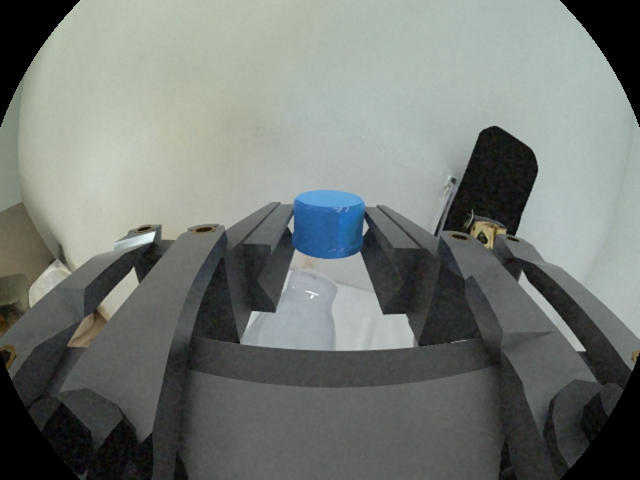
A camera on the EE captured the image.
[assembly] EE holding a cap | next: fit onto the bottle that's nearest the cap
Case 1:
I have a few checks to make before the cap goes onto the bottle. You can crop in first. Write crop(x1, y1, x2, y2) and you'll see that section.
crop(220, 160, 370, 310)
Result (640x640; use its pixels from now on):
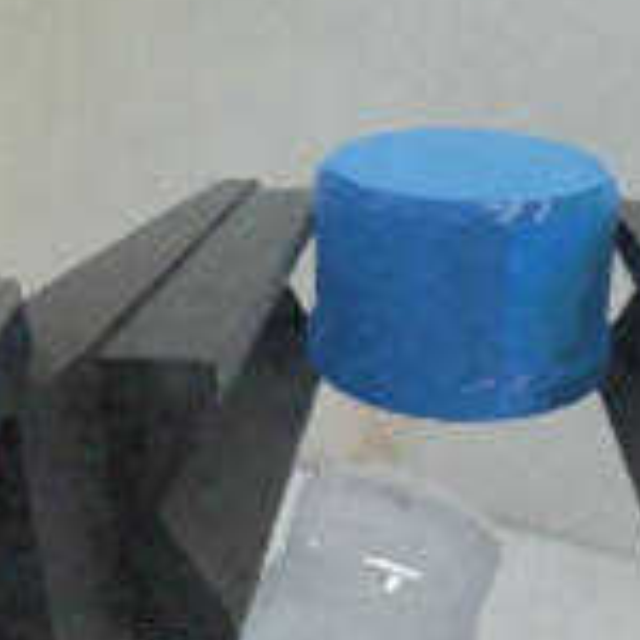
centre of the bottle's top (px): (400, 524)
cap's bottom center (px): (459, 347)
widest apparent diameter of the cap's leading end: 302 px
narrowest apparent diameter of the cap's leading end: 133 px
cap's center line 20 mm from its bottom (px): (467, 168)
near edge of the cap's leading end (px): (436, 421)
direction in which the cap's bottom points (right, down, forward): [-0.03, 0.90, 0.43]
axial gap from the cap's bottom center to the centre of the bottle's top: 25 mm
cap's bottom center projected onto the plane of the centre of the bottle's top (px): (397, 526)
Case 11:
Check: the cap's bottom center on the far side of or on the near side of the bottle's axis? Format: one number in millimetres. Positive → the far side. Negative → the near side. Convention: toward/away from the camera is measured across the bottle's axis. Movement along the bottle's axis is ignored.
-1
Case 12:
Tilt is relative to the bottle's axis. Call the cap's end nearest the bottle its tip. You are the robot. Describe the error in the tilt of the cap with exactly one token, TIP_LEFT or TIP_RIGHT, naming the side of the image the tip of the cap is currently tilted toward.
TIP_RIGHT
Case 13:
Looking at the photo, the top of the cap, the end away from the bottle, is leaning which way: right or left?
left
